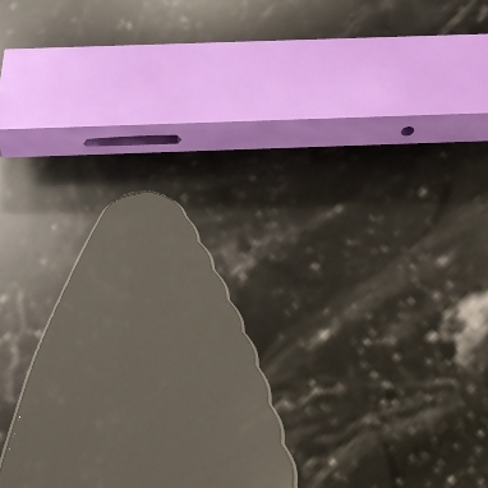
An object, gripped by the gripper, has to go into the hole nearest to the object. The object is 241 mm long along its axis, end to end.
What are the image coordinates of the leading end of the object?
[142, 189]
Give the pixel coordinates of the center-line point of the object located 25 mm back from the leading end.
[143, 272]
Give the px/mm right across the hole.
4.1
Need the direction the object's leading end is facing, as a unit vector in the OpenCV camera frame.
[-0.04, -0.75, 0.66]
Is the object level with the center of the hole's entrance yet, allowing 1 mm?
No
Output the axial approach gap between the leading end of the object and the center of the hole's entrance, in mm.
9
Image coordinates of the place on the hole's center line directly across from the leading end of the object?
[132, 166]
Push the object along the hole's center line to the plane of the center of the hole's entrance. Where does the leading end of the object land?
[142, 164]
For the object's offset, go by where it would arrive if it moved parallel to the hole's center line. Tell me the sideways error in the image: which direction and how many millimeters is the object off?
Right, 2 mm
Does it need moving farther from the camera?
No.
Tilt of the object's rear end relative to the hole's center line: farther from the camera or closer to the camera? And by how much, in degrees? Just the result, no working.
0.5° farther
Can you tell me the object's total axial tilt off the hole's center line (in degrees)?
0.6
